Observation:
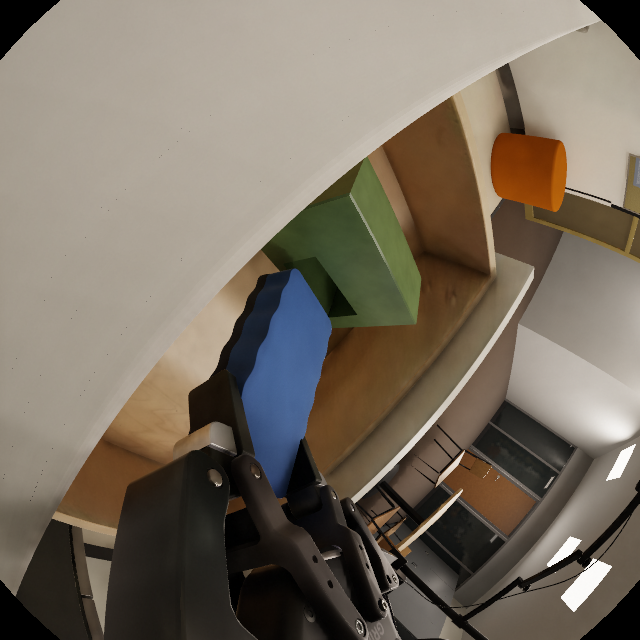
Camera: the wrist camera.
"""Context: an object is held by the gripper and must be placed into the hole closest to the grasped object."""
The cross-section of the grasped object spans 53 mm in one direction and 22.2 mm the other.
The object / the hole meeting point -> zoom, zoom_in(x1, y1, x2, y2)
zoom_in(170, 180, 480, 490)
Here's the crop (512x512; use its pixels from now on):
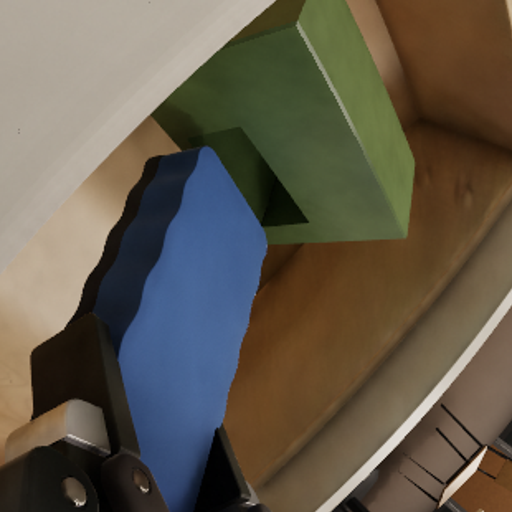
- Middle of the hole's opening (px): [252, 183]
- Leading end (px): [214, 196]
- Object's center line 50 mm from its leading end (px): [169, 321]
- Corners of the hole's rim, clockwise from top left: [185, 138], [240, 126], [310, 224], [260, 227]
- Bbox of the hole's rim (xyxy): [185, 126, 310, 227]
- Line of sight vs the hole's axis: 55.3°
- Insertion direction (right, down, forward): [0.28, -0.83, 0.49]
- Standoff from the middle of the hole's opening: 10.7 mm
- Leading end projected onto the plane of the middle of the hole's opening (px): [224, 173]
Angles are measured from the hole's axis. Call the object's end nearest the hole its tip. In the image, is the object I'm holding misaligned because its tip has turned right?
No
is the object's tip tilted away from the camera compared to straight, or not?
yes
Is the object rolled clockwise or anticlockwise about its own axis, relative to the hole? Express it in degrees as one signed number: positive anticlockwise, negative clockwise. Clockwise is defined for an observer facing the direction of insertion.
-4.3
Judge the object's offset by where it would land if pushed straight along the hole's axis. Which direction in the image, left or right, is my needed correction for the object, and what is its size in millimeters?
Right, 10.7 mm
